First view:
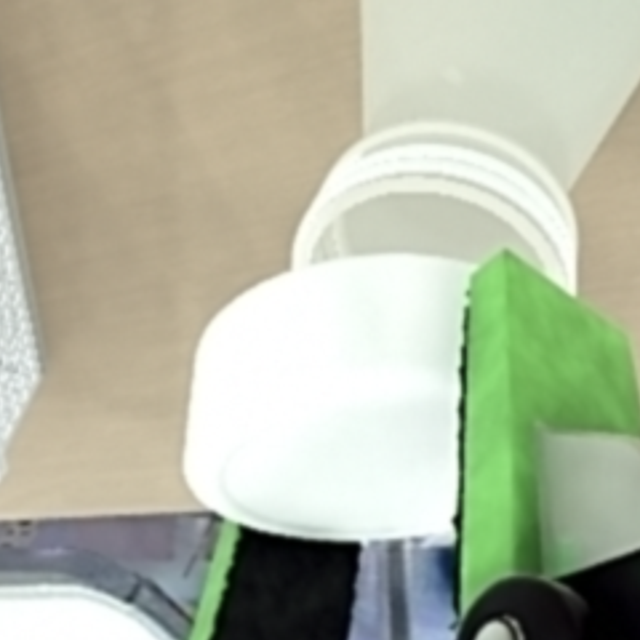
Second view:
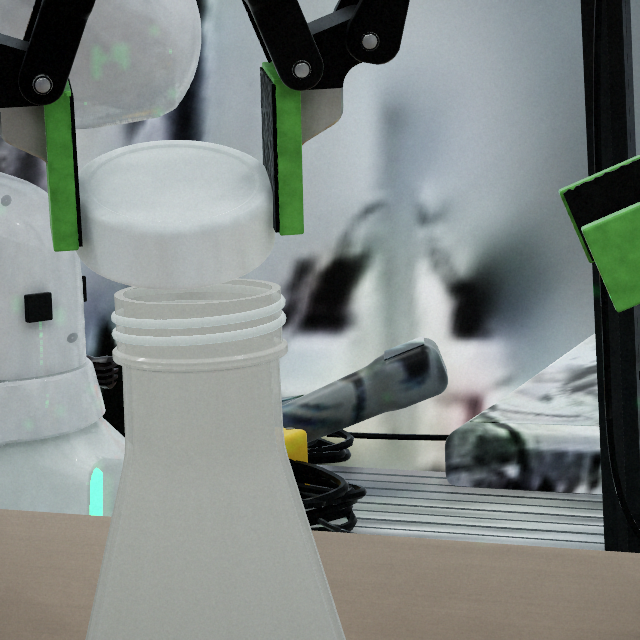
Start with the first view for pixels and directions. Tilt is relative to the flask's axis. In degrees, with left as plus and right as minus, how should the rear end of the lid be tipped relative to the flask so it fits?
+19°

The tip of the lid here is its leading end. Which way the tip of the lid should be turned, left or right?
It should be turned to the right.

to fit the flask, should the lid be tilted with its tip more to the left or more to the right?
right

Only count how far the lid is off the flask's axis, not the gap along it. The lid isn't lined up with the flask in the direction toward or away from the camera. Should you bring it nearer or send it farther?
Nearer

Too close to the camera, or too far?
Too far.

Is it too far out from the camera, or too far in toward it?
Too far out from the camera, 4 mm.

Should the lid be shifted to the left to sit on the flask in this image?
No

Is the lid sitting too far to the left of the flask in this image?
Yes

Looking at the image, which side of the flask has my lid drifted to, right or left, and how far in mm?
Left, 3 mm

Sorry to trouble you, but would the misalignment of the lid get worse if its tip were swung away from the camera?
No

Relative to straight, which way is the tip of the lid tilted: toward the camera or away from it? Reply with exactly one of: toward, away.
toward
